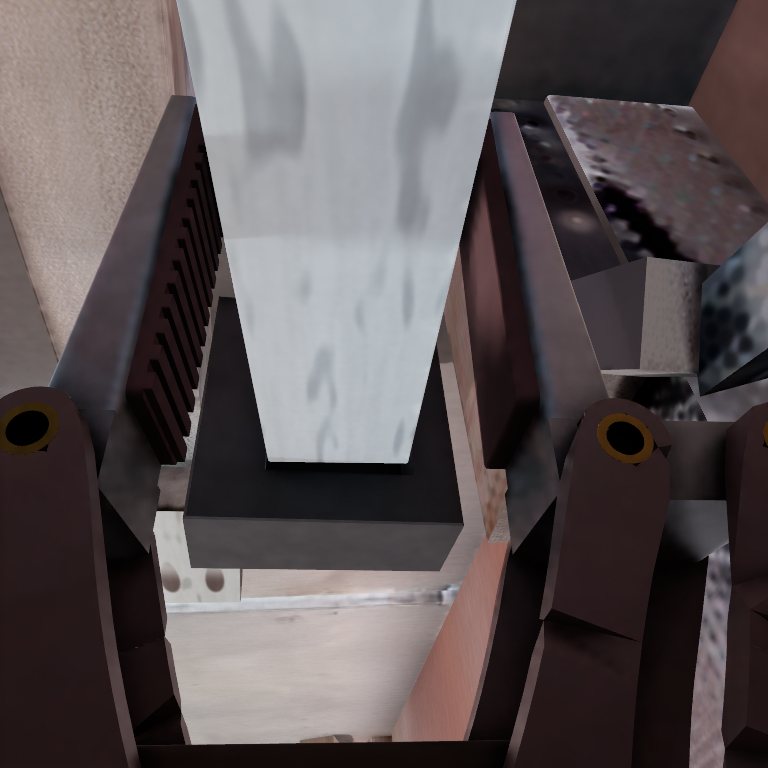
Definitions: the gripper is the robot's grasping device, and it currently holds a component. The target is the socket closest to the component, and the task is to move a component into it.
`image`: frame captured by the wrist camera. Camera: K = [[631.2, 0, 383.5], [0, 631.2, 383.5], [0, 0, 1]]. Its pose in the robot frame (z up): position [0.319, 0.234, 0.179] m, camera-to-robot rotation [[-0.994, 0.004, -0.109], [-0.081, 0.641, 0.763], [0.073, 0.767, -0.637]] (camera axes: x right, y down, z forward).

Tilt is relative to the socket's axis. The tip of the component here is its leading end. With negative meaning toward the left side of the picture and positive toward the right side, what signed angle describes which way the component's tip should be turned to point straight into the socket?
-4°

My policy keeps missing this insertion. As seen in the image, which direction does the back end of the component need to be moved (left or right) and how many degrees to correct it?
Right, 4 degrees

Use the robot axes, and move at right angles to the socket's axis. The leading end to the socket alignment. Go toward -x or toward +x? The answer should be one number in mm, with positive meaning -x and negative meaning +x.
0.7

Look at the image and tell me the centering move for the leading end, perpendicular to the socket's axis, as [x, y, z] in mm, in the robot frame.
[-0.7, 0.1, -0.1]

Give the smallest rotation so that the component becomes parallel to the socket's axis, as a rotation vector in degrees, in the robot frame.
[8, -1, -6]

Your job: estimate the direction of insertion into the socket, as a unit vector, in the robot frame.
[0.08, 1.00, 0.00]

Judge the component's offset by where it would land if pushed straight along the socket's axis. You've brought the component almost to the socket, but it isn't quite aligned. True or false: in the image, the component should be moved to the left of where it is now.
False

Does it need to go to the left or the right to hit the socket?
right

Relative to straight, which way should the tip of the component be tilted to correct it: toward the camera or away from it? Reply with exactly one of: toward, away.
toward

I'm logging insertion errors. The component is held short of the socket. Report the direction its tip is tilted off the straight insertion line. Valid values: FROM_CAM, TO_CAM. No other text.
FROM_CAM

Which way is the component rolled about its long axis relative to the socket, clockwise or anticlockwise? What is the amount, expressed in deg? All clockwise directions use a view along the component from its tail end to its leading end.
1 degree clockwise

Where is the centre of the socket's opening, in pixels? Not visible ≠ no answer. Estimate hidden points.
(340, 441)

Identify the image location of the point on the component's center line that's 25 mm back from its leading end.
(340, 393)

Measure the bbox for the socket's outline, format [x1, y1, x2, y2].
[264, 408, 414, 475]

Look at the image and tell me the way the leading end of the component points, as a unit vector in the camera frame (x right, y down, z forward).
[-0.07, 0.53, 0.84]

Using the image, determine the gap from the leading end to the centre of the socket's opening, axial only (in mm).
4.0

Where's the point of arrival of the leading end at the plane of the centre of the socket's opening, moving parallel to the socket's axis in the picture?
(337, 441)

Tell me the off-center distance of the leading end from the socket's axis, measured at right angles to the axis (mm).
0.8
